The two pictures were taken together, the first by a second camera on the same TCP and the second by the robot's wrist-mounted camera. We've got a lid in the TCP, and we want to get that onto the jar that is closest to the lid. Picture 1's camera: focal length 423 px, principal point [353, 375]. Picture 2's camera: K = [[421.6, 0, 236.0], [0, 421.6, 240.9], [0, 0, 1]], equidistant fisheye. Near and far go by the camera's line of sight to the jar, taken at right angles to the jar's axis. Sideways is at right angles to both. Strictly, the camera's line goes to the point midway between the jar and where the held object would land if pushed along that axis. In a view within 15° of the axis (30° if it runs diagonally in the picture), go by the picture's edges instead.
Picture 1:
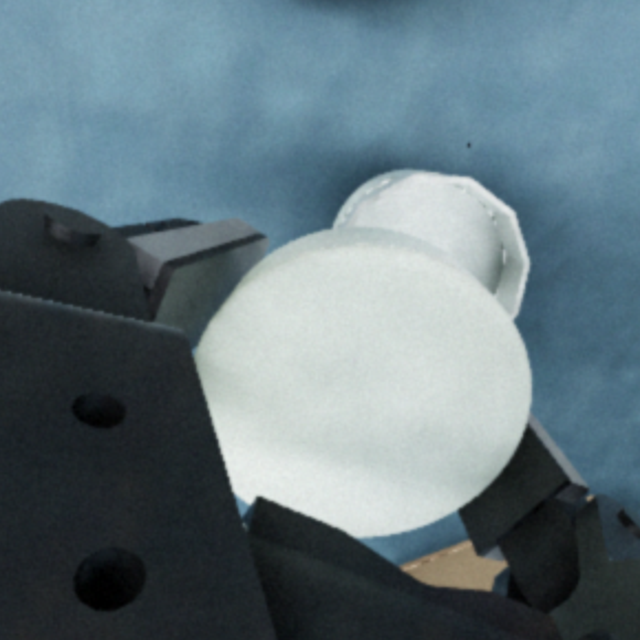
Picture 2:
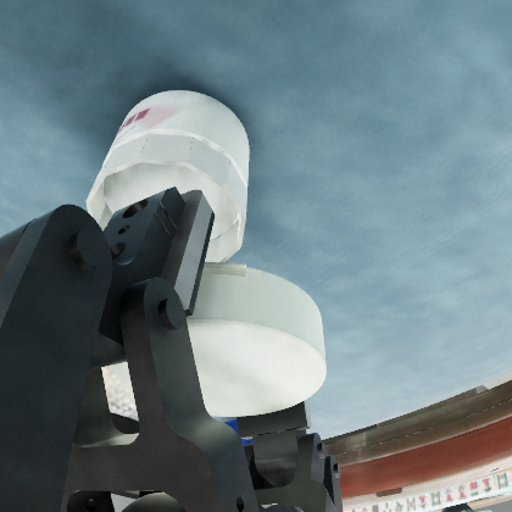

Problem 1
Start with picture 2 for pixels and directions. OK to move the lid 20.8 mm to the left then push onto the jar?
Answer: Yes. It's already straight, so go ahead.
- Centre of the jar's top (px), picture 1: [427, 285]
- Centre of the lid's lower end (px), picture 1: [357, 373]
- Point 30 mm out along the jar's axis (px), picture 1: [457, 326]
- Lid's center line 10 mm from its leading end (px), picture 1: [359, 400]
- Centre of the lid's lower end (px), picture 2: [220, 327]
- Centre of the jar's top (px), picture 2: [164, 224]
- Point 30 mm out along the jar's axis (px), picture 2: [146, 302]
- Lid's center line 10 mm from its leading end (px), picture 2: [218, 360]
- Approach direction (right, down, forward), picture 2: [0.05, -0.73, 0.68]
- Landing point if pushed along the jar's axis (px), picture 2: [228, 236]
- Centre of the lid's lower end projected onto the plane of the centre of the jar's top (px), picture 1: [352, 314]
